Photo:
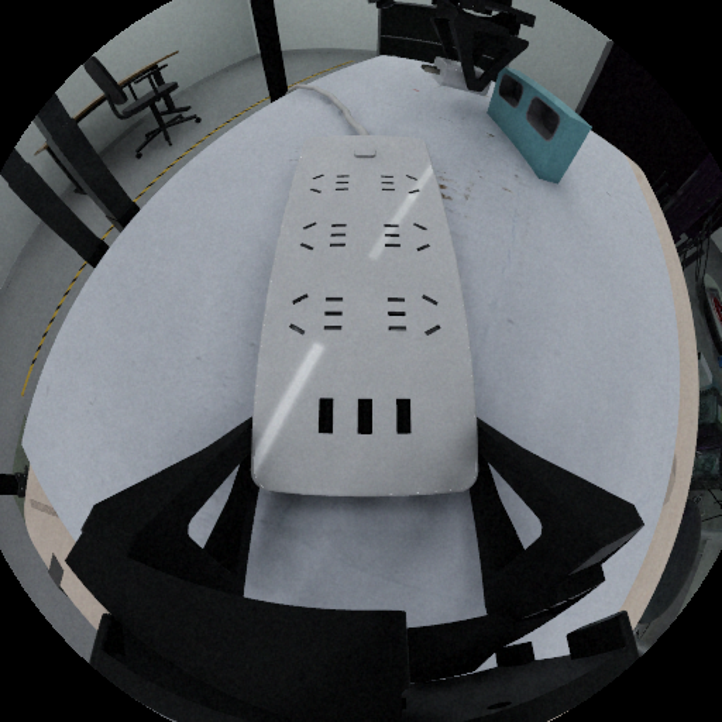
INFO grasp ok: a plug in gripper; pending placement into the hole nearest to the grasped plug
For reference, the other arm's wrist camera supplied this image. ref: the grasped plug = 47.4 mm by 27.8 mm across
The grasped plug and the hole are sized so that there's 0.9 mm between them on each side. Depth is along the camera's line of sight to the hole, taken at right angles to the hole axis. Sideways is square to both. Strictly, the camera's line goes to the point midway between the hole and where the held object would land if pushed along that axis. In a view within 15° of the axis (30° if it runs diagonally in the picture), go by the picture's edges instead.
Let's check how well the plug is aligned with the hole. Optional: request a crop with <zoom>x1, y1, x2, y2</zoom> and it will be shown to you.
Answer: <zoom>400, 20, 550, 170</zoom>
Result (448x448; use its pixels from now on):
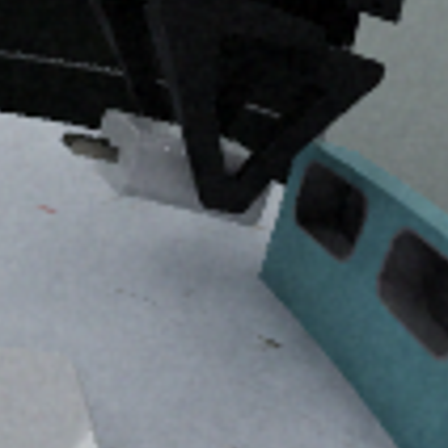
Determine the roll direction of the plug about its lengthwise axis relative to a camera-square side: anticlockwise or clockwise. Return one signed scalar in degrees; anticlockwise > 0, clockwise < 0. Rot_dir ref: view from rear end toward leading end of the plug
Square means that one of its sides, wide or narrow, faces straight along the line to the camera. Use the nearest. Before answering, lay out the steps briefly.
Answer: Across its leading end, its midline runs from (234, 213) to (255, 154)
Square to the camera, that would run from (237, 215) to (253, 152)
So it's rolled about 11° clockwise
Answer: -11
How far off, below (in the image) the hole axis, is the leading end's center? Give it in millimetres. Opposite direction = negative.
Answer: -1.2
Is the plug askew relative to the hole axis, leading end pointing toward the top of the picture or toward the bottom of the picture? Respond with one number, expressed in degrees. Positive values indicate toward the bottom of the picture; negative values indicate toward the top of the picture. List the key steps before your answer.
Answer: Leading end at (245, 184)
50 mm back along its center line: (108, 149)
If it were straight, that would be at (107, 158)
The difference has a component of 9.3 px toward the top of the picture
At about 2.5 px/mm, that's 9.3 / 2.5 = 3.7 mm
Its rear end leans asin(3.7 / 50) = 4° that way, so its leading end points toward the bottom of the picture
Answer: 4
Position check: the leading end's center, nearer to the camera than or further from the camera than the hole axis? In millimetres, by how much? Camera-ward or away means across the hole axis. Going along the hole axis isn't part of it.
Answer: Hard to tell from this view: probably between 1.0 mm nearer and 13.0 mm further. A closer look or another angle would help.
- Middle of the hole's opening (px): (328, 209)
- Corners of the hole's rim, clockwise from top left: (310, 157), (370, 199), (345, 266), (291, 218)
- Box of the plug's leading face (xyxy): [214, 139, 281, 234]
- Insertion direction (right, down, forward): [1.00, -0.05, 0.01]
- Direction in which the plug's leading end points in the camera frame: [1.00, -0.01, 0.08]
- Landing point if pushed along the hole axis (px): (321, 204)
